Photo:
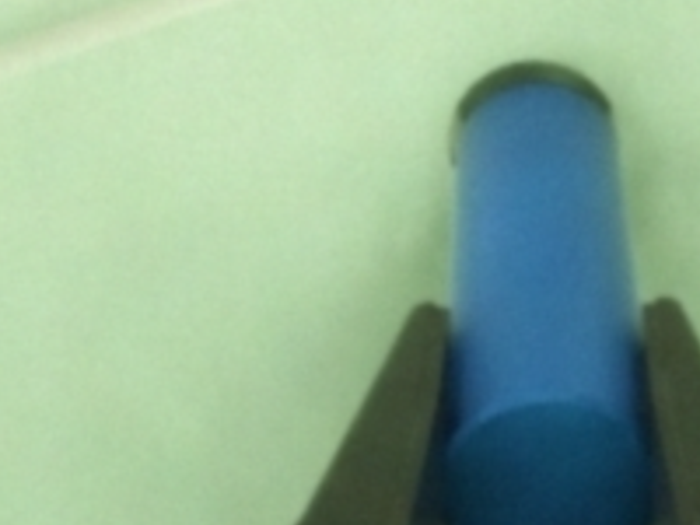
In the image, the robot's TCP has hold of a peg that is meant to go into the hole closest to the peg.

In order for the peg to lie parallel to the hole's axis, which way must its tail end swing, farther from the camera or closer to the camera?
closer
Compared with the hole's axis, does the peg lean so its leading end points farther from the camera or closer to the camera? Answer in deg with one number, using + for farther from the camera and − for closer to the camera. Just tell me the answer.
-5
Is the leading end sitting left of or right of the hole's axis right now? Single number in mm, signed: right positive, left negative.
+0.3
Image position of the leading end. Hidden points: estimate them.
[537, 152]
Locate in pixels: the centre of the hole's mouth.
[534, 142]
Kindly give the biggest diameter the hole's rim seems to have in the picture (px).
170 px
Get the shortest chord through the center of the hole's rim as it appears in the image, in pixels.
157 px
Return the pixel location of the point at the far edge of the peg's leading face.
[537, 224]
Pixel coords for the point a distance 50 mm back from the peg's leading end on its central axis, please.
[550, 493]
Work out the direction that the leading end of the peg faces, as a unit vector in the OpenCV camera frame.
[0.01, -0.31, 0.95]
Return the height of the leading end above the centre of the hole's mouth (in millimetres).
1.9 mm
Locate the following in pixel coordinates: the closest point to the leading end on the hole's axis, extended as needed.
[534, 149]
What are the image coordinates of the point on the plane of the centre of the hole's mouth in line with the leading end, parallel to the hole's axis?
[537, 145]
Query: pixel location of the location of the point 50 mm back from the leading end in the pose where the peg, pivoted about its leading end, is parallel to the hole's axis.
[539, 440]
